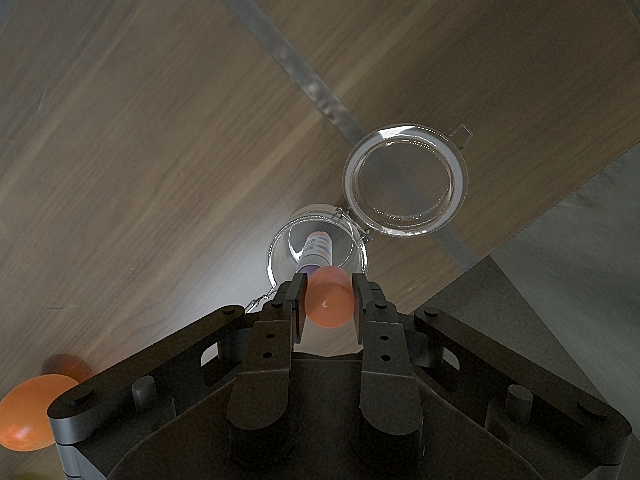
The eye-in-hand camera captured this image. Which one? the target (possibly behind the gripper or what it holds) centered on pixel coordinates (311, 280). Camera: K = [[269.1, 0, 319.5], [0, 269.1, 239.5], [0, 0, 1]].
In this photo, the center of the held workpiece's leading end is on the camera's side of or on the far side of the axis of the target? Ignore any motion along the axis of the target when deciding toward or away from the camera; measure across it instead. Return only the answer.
Camera's side

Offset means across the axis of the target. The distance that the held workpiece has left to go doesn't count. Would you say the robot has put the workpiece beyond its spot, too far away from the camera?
No

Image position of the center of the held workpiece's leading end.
(329, 286)

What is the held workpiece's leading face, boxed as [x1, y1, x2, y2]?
[307, 265, 352, 306]

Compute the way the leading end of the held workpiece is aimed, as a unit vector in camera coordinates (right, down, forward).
[0.05, -0.25, 0.97]

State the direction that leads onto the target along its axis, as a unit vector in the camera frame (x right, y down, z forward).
[0.05, -0.25, 0.97]

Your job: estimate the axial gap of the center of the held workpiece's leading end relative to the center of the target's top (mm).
19 mm

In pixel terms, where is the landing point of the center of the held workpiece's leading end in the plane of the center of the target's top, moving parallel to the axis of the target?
(330, 275)

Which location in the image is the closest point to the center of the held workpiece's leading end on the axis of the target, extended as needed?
(309, 292)

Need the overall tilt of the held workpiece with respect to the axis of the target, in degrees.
0°
